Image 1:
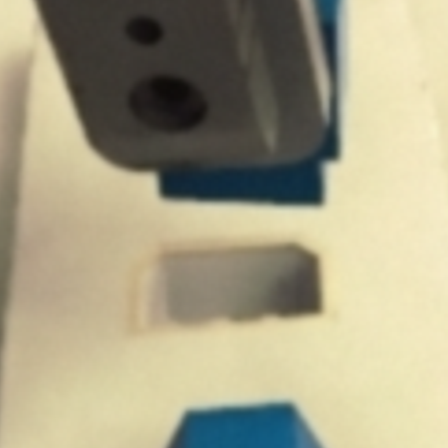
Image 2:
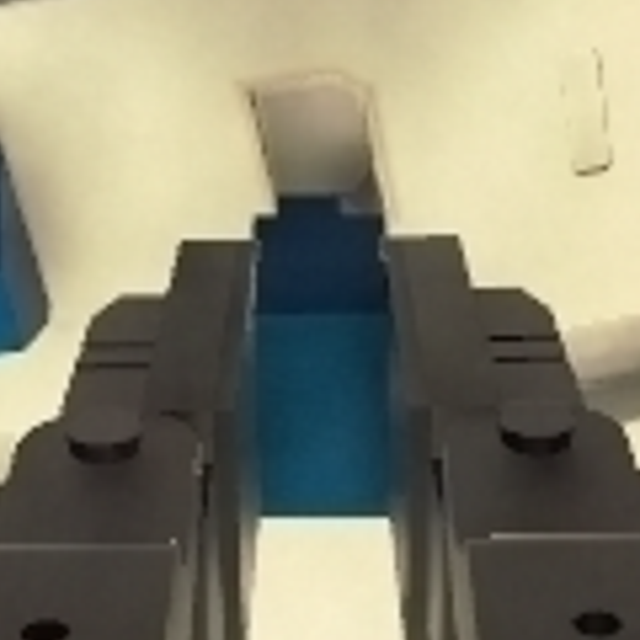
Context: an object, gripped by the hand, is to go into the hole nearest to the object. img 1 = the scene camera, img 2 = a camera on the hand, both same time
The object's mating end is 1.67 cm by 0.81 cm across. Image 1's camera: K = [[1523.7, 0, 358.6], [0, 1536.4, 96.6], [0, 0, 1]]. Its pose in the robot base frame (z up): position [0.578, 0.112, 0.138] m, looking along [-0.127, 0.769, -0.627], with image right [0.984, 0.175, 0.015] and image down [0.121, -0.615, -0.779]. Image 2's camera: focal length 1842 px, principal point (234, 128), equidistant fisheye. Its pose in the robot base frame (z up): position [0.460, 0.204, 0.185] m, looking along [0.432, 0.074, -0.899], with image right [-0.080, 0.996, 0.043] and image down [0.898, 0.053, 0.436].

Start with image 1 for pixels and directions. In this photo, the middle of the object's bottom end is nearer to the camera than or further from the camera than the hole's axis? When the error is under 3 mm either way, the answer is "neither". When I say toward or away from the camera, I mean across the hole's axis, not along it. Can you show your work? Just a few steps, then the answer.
Image 1: leading end at (246, 175), hole at (229, 282)
Image 2: leading end at (320, 270), hole at (321, 164)
Let g be the gap along the axis, d the offset away from image 1's camera, and s the offset to the right in image 1
s ≈ 2.3 mm
In image 1 it looks 10.7 mm out along the axis: 0.7 g + 0.71 d - 0.01 s = 10.7
In image 2 it looks -1.9 mm across the axis (right is positive): 1.0 d = -1.9
Solving: g = 17.2 mm, d = -1.9 mm
Answer: neither
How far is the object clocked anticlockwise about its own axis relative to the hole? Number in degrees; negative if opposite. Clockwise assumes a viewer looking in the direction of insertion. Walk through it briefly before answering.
Across its leading end, its midline runs from (166, 172) to (326, 178)
Matched to the hole, that would run from (165, 182) to (326, 168)
So it's rolled about 10° clockwise
Answer: -10
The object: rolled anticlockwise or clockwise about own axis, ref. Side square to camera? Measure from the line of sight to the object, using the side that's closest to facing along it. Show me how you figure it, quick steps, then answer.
Across its leading end, its midline runs from (166, 172) to (326, 178)
Square to the camera, that would run from (165, 182) to (326, 168)
So it's rolled about 10° clockwise
Answer: clockwise
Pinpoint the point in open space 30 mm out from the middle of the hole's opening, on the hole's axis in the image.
(218, 66)
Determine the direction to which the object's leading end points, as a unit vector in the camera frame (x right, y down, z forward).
[0.01, 0.73, 0.68]
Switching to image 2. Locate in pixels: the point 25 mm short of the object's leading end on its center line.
(324, 416)
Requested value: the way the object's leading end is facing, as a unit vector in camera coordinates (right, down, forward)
[0.03, -0.42, 0.91]
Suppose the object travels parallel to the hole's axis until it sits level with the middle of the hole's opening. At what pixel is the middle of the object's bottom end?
(306, 186)
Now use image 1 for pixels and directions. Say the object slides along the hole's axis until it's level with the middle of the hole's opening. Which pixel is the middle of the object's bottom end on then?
(251, 293)
